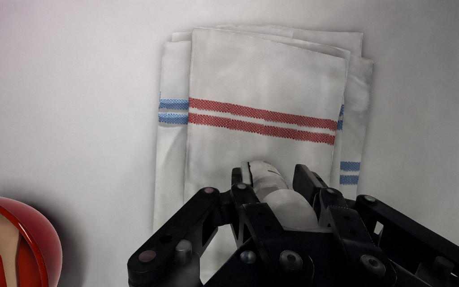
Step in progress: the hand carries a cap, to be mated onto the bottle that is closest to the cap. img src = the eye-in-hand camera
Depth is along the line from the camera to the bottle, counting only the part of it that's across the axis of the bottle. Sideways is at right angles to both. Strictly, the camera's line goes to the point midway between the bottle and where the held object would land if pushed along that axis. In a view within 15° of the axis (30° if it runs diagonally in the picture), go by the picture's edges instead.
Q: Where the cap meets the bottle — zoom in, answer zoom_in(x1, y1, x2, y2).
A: zoom_in(220, 160, 330, 270)
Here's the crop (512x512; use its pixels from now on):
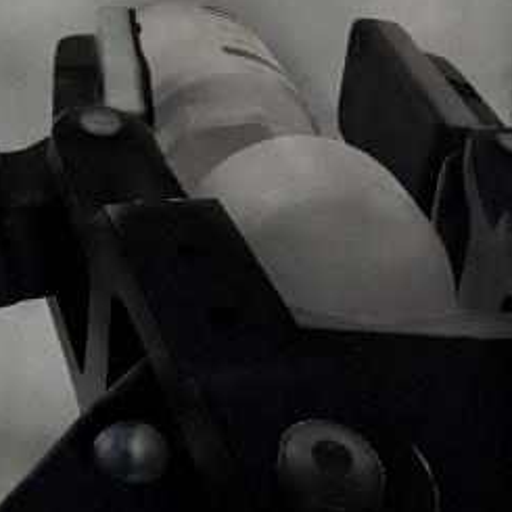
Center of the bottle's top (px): (235, 199)
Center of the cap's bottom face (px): (297, 271)
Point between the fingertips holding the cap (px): (234, 65)
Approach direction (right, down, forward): [0.01, -0.06, 1.00]
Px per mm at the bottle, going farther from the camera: 6.3
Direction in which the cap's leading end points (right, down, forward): [0.00, 0.03, 1.00]
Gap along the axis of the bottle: 30.1 mm
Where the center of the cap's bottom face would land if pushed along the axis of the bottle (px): (250, 191)
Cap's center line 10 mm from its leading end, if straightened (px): (318, 307)

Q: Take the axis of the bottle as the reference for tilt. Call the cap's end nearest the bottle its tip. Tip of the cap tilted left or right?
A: Left

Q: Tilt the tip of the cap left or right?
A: Right

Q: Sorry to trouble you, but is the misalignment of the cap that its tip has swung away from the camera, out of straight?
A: Yes

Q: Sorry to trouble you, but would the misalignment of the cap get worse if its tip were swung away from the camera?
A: Yes

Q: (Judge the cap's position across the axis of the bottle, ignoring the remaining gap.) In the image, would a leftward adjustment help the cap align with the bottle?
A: Yes

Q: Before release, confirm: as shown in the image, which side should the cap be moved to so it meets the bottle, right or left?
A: Left
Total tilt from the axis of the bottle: 5.2°
